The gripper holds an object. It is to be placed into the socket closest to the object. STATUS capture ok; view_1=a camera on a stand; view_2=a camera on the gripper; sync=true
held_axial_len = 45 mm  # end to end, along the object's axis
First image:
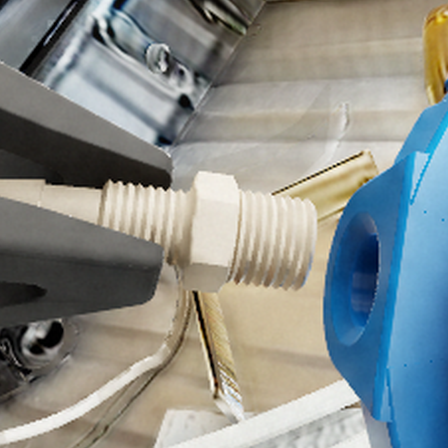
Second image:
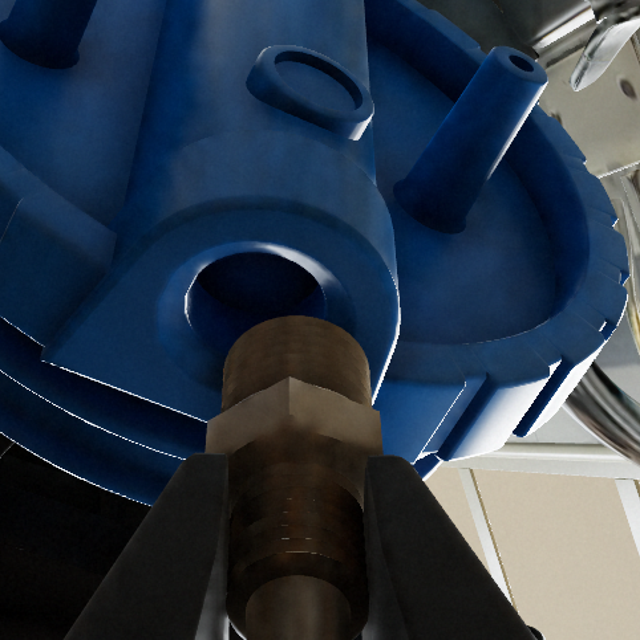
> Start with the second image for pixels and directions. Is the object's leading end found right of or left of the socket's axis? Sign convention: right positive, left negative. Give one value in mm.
+4
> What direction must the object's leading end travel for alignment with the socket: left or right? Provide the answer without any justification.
left
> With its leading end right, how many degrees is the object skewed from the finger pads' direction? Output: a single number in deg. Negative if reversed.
0
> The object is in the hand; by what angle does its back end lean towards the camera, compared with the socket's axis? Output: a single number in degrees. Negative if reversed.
+3
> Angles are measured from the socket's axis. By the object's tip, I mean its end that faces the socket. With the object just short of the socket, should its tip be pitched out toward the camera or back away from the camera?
Out toward the camera
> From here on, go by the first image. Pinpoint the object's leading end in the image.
(305, 245)
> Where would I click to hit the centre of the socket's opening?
(353, 278)
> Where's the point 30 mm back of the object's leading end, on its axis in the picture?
(93, 217)
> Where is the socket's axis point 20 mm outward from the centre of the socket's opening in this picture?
(216, 259)
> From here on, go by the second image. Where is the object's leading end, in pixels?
(296, 371)
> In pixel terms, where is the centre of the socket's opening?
(254, 322)
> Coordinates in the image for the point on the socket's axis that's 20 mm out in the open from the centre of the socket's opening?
(246, 468)
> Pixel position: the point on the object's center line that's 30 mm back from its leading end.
(298, 621)
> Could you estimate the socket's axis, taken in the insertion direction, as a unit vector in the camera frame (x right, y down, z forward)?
[0.05, -0.51, 0.86]
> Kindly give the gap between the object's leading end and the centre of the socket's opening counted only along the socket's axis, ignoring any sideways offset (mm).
7 mm
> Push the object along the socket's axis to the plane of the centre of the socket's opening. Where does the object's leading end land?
(297, 322)
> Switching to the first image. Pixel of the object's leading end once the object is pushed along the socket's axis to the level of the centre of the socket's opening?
(353, 252)
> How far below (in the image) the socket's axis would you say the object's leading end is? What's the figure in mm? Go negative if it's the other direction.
-4
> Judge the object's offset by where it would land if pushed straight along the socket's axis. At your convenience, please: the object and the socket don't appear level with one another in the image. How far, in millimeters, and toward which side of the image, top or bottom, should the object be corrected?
Toward the bottom, 4 mm
